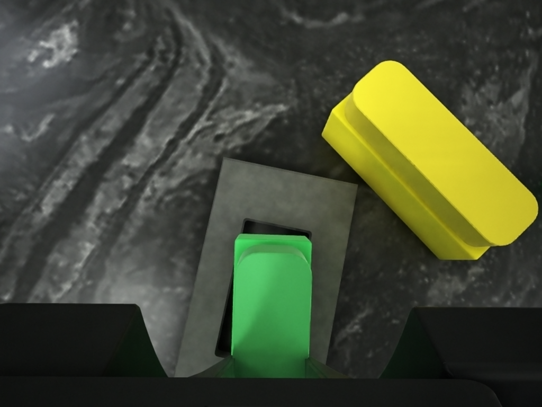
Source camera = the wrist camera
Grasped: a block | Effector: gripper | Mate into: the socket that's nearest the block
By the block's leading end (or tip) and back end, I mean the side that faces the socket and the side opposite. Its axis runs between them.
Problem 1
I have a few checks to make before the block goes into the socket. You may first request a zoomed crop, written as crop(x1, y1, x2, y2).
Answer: crop(130, 117, 420, 407)
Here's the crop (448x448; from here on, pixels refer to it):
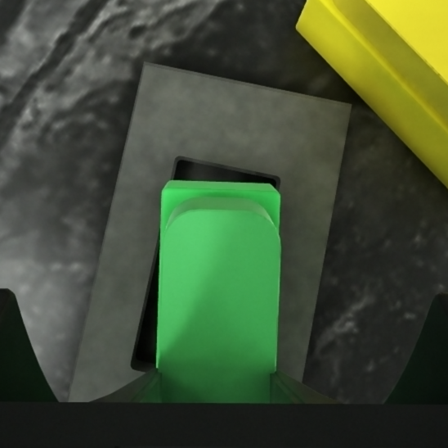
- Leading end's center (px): (216, 288)
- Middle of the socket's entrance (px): (207, 270)
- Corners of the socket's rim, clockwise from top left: (175, 154), (281, 176), (239, 392), (129, 368)
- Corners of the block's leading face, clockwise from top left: (166, 179), (273, 183), (264, 394), (159, 391)
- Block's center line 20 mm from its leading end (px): (217, 310)
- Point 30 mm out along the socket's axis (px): (206, 280)
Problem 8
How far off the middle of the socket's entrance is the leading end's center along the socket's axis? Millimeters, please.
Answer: Unclear when looking along the axis: roughly 0 to 19 mm. A look from the side would settle it.
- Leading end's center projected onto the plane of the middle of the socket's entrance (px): (215, 285)
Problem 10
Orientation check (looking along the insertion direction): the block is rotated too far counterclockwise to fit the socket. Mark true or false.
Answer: True
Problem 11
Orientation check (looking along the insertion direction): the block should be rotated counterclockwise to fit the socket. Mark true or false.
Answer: False
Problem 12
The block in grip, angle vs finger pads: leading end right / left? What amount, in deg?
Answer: 1 degree left
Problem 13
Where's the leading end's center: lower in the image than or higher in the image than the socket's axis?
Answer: Lower
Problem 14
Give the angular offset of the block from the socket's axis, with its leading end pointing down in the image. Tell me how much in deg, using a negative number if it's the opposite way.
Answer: -11
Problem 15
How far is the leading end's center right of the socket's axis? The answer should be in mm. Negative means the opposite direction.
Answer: 2.7
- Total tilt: 11 degrees
